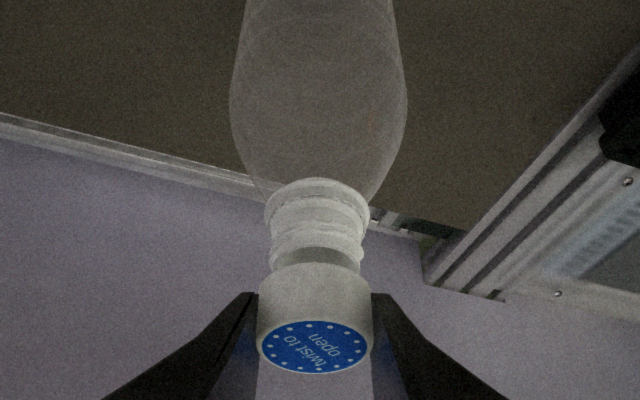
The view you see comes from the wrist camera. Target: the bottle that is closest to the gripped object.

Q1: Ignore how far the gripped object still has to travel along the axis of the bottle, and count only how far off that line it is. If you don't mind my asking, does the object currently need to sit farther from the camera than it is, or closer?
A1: farther

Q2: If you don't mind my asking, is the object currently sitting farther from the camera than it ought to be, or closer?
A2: closer

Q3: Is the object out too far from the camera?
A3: No
